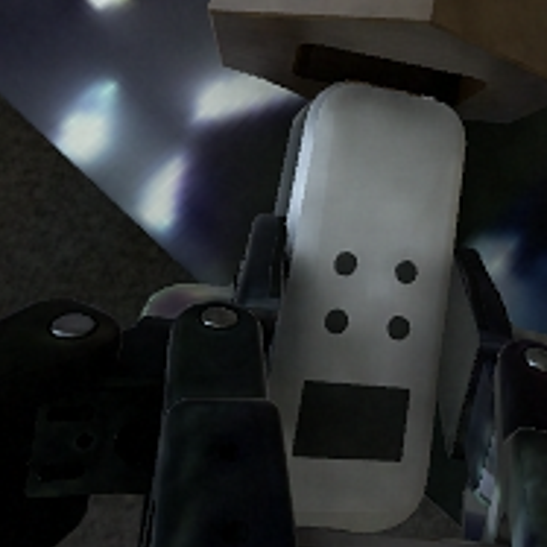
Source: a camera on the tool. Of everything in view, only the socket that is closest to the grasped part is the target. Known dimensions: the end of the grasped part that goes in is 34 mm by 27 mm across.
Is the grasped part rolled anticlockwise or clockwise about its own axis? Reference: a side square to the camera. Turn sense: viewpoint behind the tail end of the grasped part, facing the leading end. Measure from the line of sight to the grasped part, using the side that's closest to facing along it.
clockwise

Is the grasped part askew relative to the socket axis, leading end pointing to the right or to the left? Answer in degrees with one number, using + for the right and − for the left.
-1

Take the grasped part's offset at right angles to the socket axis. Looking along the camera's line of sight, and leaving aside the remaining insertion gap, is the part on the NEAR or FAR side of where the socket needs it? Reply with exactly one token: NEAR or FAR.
FAR

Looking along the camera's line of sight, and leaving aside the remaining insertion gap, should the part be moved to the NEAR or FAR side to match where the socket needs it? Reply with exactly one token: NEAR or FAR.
NEAR

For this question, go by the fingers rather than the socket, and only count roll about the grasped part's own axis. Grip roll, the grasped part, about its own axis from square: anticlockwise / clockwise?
clockwise

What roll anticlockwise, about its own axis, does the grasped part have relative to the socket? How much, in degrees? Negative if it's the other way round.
-8

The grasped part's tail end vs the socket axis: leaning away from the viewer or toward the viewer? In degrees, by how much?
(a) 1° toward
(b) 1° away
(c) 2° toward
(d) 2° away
c
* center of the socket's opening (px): (385, 78)
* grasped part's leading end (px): (382, 98)
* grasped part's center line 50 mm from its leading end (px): (344, 339)
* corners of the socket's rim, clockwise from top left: (298, 39), (494, 81), (452, 108), (291, 75)
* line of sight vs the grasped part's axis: 76°
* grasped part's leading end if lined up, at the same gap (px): (383, 87)
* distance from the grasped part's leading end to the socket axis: 11 mm
